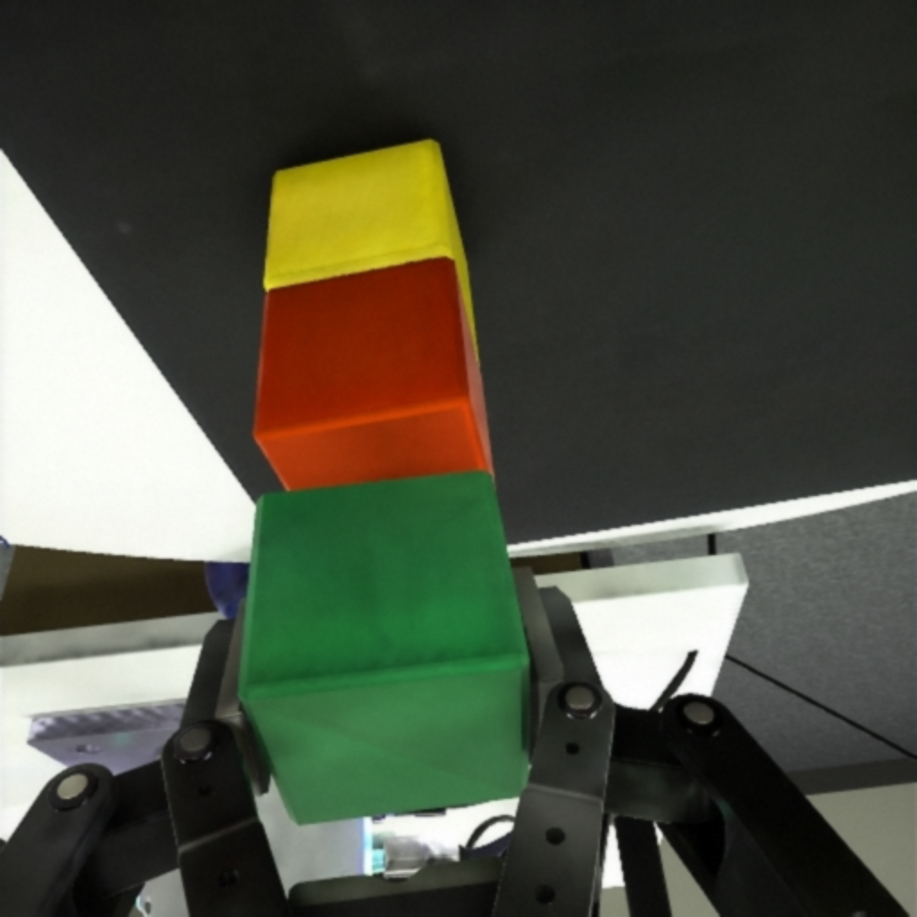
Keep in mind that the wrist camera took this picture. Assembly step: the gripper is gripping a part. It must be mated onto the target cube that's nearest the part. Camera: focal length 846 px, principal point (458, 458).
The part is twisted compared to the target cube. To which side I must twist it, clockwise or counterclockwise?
Counterclockwise
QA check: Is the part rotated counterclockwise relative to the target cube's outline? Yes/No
No
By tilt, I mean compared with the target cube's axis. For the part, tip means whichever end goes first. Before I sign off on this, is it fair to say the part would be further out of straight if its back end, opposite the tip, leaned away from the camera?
No
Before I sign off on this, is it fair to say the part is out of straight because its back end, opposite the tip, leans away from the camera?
No
